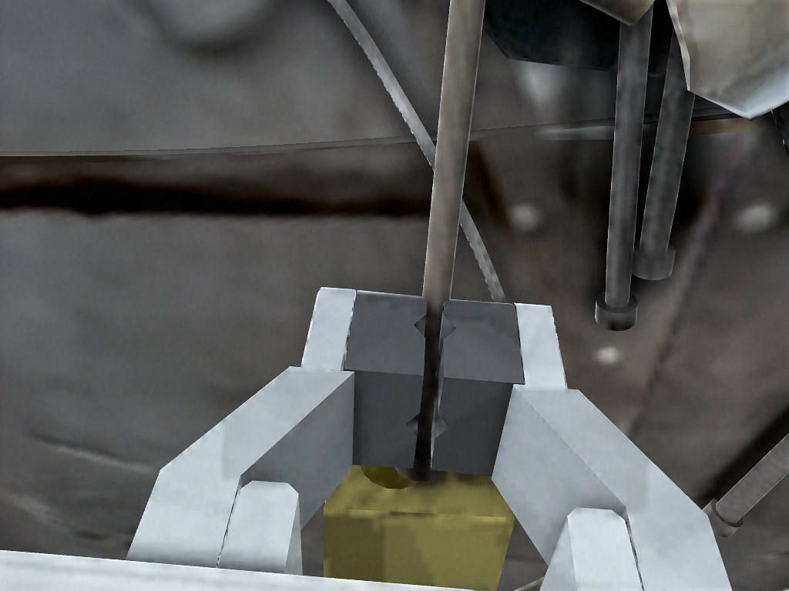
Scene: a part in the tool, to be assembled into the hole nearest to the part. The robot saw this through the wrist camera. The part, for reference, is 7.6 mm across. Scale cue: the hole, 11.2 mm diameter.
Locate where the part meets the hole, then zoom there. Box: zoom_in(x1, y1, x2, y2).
zoom_in(270, 300, 540, 570)
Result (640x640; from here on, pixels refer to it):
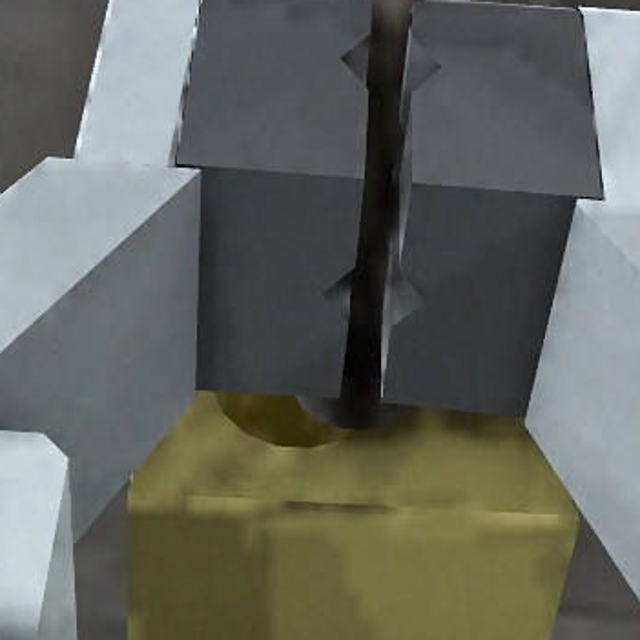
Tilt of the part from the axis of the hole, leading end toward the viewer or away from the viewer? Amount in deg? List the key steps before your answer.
If it were straight, the part would be seen about 40° from end-on
It's seen about 49° from end-on
Its back end leans 49 - 40 = 9° away from the viewer, so its leading end points toward the viewer
Answer: 9 degrees toward
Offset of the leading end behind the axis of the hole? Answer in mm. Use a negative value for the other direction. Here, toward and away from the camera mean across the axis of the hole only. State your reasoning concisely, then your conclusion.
Leading end at (352, 388), hole at (295, 380)
Gap along the axis ≈ 3.6 mm
Pushed straight in, it lands at (348, 424)
Its miss has a component of 38.3 px toward the viewer
Scale that way ≈ 11.78 px/mm
Offset = 38.3 / 11.78 = 3.3 mm
Answer: -3.3
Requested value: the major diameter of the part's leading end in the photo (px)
118
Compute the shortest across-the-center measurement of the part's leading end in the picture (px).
79
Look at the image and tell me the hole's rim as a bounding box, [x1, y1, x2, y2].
[212, 317, 378, 447]
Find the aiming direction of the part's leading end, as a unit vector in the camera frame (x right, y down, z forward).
[-0.07, 0.88, 0.47]
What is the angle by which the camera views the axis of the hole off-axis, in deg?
41
